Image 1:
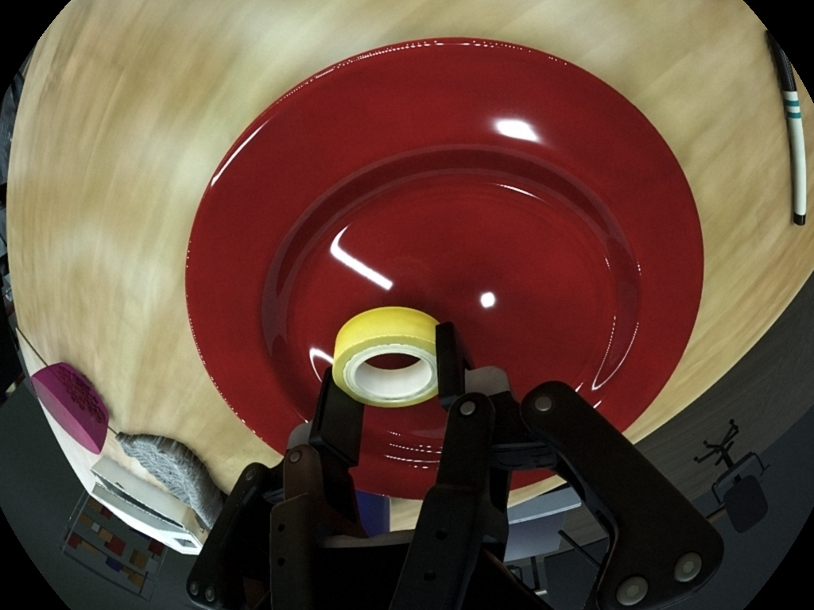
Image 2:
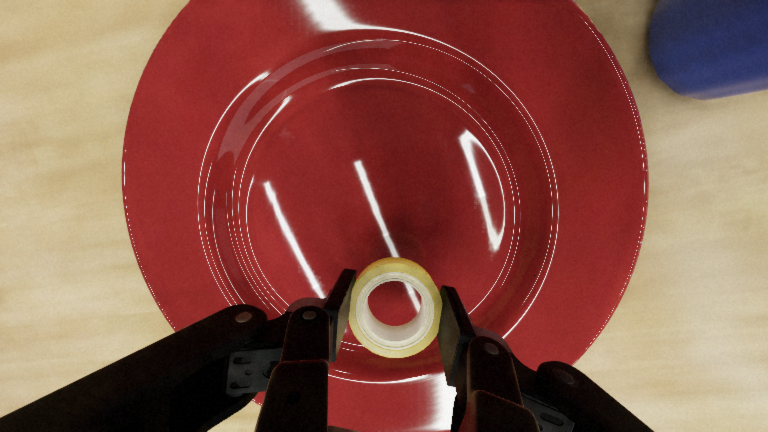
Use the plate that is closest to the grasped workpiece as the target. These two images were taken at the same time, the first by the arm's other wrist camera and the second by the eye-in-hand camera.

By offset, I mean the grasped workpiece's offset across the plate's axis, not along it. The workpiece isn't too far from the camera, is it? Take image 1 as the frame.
No, it isn't.
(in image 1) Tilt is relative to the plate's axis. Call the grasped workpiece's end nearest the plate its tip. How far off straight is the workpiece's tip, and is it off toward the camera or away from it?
10.5°, toward the camera
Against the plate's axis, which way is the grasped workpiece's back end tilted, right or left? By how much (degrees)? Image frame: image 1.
4.5° right
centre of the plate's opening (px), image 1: [461, 370]
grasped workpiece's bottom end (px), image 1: [392, 348]
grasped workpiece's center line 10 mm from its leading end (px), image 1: [392, 367]
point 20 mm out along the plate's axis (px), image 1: [466, 403]
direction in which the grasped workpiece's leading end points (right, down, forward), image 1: [-0.06, -0.66, 0.75]
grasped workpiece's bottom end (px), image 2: [394, 299]
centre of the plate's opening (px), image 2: [368, 236]
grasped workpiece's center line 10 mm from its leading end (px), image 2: [394, 307]
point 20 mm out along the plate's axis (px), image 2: [362, 249]
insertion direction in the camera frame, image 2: [0.07, -0.21, 0.98]
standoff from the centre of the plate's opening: 6 mm
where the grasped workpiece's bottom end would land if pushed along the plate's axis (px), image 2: [394, 292]
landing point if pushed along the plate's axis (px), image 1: [393, 338]
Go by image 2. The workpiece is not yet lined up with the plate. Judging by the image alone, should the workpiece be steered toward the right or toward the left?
Toward the left
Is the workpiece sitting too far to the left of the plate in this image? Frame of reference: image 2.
No
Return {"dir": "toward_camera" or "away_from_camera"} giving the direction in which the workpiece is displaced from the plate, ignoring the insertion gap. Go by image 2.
{"dir": "away_from_camera"}
